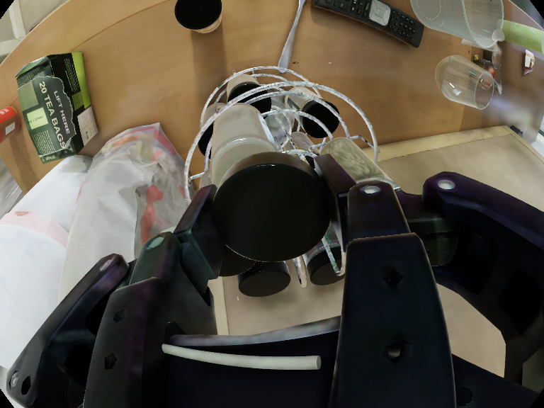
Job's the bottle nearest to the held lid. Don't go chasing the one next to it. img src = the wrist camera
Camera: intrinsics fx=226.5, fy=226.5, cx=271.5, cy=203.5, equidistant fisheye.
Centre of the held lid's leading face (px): (271, 203)
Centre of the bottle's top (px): (247, 173)
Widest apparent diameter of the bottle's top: 74 px
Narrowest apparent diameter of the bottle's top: 62 px
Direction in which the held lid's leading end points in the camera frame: [-0.01, -0.54, 0.84]
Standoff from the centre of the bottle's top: 38 mm
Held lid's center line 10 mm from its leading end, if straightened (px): (276, 220)
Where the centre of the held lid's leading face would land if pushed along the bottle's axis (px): (258, 159)
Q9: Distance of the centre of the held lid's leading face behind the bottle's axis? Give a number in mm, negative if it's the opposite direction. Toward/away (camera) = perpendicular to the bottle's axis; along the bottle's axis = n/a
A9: -7
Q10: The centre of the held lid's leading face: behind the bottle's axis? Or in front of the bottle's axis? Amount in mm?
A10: In front, 7 mm
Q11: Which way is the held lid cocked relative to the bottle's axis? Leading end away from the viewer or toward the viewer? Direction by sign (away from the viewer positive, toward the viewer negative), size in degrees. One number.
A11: 10
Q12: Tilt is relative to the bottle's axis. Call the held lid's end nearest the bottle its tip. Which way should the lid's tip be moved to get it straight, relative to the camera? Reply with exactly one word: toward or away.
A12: toward
